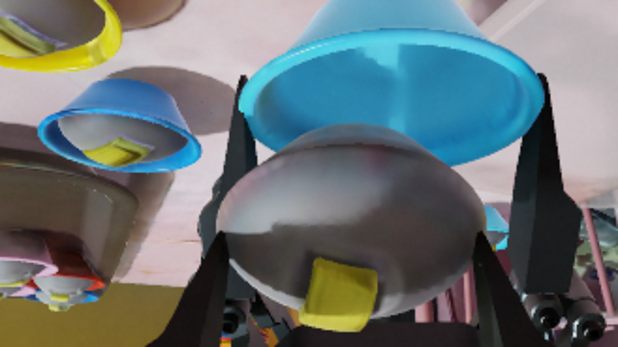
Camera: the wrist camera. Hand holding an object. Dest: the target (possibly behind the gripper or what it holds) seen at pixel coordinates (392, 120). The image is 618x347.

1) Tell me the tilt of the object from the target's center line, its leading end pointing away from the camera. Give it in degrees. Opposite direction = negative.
20

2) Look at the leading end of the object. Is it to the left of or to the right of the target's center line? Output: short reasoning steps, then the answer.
Leading end at [354, 177], target at [392, 120]
Gap along the axis ≈ 12.6 mm
Pushed straight in, it lands at [354, 133]
Its miss has a component of 37.8 px to the left
Scale that way ≈ 3.83 px/mm
Offset = 37.8 / 3.83 = 9.9 mm
Final answer: left

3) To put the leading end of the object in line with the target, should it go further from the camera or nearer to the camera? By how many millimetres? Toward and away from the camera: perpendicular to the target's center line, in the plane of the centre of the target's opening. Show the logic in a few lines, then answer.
Leading end at [354, 177], target at [392, 120]
Gap along the axis ≈ 12.6 mm
Pushed straight in, it lands at [354, 133]
Its miss has a component of 12.0 px further from the camera
Scale that way ≈ 1.65 px/mm
Offset = 12.0 / 1.65 = 7.3 mm
Final answer: 7.3 mm nearer
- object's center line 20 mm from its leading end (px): [354, 243]
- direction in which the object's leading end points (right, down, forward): [-0.01, -0.69, 0.73]
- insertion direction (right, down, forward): [-0.02, -0.89, 0.45]
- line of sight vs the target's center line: 64 degrees
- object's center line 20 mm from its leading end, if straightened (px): [355, 255]
